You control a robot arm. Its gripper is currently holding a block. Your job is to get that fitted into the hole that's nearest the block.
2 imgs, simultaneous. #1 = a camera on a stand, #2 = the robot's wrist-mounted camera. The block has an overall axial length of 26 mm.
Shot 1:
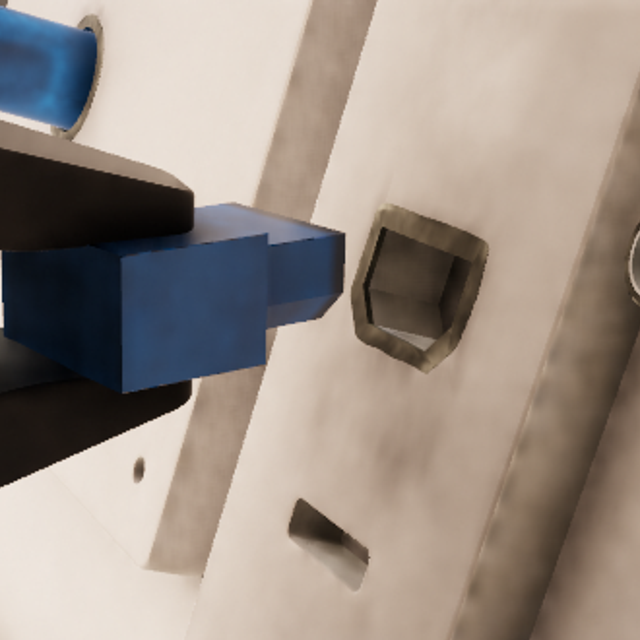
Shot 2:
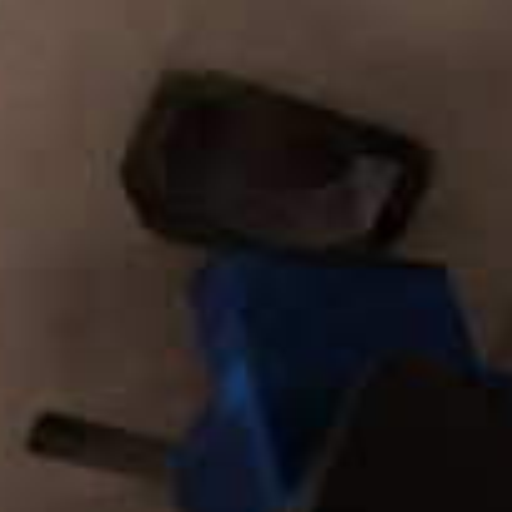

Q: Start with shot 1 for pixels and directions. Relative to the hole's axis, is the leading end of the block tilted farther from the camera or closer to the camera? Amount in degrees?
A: Farther, 12°

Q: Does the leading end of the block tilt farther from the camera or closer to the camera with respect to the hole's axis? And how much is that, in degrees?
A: Farther, 12°

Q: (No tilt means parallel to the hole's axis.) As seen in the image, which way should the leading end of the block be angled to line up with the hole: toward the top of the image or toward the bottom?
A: bottom
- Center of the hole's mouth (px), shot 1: (409, 290)
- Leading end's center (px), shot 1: (285, 261)
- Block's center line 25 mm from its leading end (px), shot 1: (63, 298)
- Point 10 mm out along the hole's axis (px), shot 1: (324, 269)
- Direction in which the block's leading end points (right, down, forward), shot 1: [0.84, -0.19, 0.51]
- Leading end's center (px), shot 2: (307, 290)
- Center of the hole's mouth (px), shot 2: (270, 185)
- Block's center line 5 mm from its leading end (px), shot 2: (326, 349)
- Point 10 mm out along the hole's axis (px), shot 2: (291, 253)
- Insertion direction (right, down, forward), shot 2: [-0.22, -0.59, 0.78]
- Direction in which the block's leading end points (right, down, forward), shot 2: [-0.28, -0.83, 0.49]
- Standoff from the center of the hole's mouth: 1.45 cm
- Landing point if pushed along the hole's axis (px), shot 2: (275, 188)
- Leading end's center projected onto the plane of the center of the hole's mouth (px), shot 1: (411, 292)
